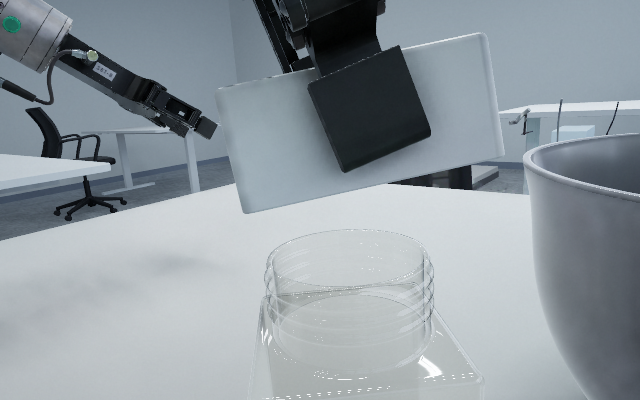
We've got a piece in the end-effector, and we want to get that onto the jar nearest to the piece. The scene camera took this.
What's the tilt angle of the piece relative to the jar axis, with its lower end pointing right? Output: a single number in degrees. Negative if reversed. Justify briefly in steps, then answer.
Lower end at x=356, y=174
10 mm back along its center line: x=349, y=138
If it were straight, that would be at x=354, y=138
The difference has a component of 5.6 px left
At about 3.71 px/mm, that's 5.6 / 3.71 = 1.5 mm
Its upper end leans asin(1.5 / 10) = 9° that way, so its lower end points right
Answer: +9

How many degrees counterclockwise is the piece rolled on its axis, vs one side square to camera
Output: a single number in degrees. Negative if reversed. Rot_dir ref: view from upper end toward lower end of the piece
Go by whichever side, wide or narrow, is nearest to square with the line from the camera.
+7

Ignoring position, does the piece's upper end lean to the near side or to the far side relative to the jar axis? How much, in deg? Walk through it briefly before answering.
If it were straight, the piece would be seen about 80° from end-on
It's seen about 84° from end-on
Its upper end leans 84 - 80 = 4° to the far side, so its lower end points to the near side
Answer: far side, 4°

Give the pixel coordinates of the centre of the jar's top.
x=346, y=253

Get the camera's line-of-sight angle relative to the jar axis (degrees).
69°

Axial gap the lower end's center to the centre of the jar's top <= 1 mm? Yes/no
no

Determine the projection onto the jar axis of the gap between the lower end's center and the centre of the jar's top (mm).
22.0 mm

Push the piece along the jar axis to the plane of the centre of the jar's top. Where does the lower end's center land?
x=360, y=250
